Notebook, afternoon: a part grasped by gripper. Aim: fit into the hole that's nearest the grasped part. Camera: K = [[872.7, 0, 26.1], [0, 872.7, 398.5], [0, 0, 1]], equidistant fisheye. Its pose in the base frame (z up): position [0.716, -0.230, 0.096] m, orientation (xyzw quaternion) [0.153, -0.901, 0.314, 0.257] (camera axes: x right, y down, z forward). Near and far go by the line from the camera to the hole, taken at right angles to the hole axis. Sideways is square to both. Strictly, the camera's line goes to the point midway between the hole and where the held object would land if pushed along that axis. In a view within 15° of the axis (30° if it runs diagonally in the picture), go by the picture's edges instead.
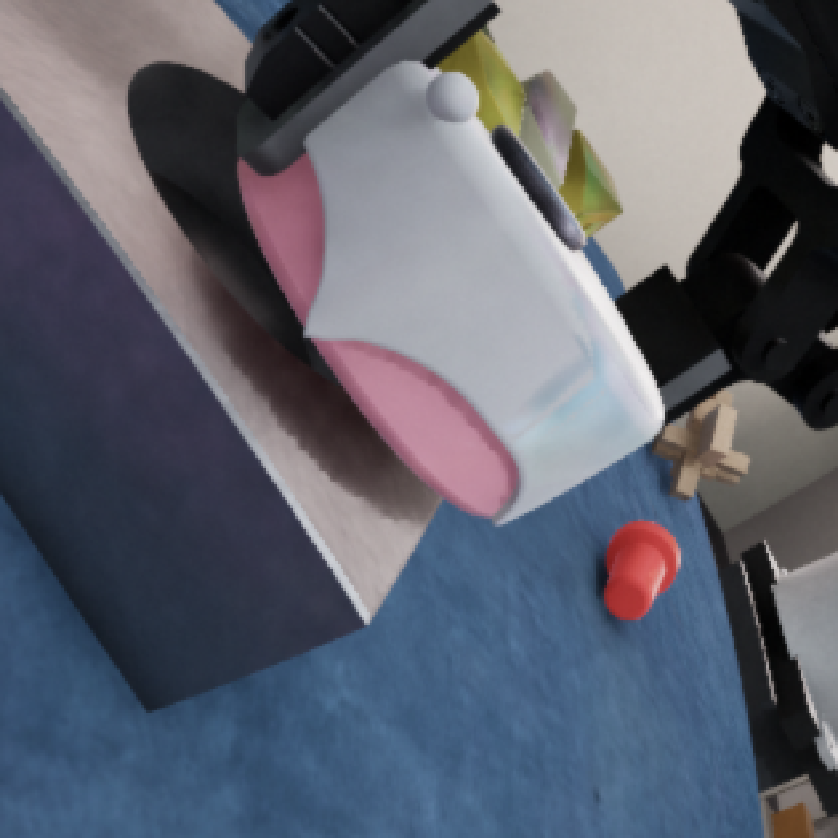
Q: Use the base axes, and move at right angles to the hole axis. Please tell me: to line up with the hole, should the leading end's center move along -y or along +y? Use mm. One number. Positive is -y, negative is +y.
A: 26
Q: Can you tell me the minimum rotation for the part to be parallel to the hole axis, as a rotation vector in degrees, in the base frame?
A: [-4, 4, 0]
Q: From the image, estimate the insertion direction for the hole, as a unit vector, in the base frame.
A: [0.00, 0.00, -1.00]
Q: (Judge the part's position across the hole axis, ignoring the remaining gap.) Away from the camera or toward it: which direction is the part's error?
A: Toward the camera.
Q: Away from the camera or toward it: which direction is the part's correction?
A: Away from the camera.
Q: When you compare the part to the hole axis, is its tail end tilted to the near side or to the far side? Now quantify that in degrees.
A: Far side, 5 deg
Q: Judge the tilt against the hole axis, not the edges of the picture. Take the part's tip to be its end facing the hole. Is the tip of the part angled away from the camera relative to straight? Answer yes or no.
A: no
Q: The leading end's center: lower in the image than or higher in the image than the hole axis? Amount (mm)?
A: Lower, 22 mm
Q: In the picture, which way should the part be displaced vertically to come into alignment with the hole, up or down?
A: Up
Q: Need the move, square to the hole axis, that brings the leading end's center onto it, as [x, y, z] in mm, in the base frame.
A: [8.5, -25.7, 0.0]
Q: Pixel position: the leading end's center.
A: [382, 321]
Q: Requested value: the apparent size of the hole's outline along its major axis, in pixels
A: 419 px
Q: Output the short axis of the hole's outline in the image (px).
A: 155 px
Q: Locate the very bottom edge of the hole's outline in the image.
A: [414, 385]
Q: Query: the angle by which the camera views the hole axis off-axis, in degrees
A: 69 deg
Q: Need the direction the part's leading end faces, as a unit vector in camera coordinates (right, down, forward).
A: [-0.62, 0.51, 0.60]
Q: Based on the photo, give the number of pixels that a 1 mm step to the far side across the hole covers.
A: 2.1
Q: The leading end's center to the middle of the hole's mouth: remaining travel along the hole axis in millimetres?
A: 8 mm
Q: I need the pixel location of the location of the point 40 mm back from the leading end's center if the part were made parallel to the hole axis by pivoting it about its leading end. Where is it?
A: [594, 165]
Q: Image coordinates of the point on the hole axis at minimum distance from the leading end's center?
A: [323, 189]
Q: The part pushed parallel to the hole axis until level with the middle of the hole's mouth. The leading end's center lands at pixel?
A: [343, 348]
